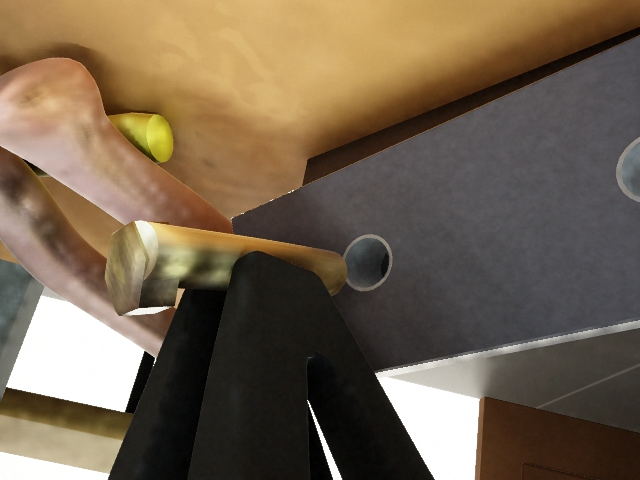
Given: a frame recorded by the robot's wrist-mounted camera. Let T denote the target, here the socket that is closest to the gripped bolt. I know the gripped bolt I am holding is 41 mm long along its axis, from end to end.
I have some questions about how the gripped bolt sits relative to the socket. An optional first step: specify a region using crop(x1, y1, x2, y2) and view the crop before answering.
crop(150, 120, 450, 420)
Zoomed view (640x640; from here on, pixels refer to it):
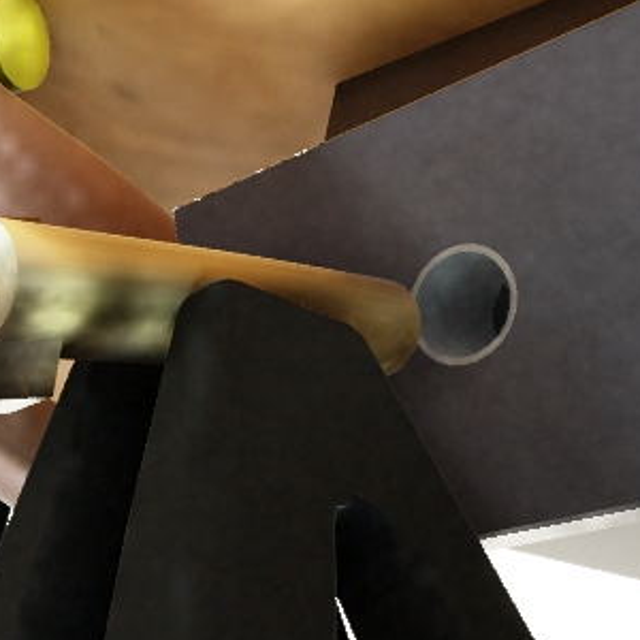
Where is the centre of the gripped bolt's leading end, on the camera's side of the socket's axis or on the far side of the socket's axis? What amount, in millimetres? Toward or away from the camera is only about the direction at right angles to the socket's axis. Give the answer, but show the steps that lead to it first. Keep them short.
Leading end at [383, 330], socket at [461, 304]
Gap along the axis ≈ 9.2 mm
Pushed straight in, it lands at [457, 335]
Its miss has a component of 1.5 px away from the camera
Scale that way ≈ 9.66 px/mm
Offset = 1.5 / 9.66 = 0.2 mm
Answer: Far side, 0.2 mm
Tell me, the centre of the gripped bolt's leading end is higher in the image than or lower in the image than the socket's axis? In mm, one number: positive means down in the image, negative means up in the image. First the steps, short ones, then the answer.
Leading end at [383, 330], socket at [461, 304]
Gap along the axis ≈ 9.2 mm
Pushed straight in, it lands at [457, 335]
Its miss has a component of 31.4 px down in the image
Scale that way ≈ 12.23 px/mm
Offset = 31.4 / 12.23 = 2.6 mm
Answer: 2.6
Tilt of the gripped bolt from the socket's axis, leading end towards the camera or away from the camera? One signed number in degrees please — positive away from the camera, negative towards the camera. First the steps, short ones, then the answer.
Leading end at [383, 330]
30 mm back along its center line: [94, 299]
If it were straight, that would be at [69, 306]
The difference has a component of 22.3 px towards the camera
At about 10.07 px/mm, that's 22.3 / 10.07 = 2.2 mm
Its tail end leans asin(2.2 / 30) = 4° that way, so its leading end points away from the camera
Answer: 4
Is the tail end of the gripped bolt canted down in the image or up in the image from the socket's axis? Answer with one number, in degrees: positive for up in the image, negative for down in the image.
1
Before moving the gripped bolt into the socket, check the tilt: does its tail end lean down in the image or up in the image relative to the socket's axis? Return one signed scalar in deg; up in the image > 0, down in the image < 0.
1
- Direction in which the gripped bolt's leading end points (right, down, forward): [0.60, 0.10, 0.79]
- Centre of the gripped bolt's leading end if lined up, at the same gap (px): [388, 297]
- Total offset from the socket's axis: 2.6 mm
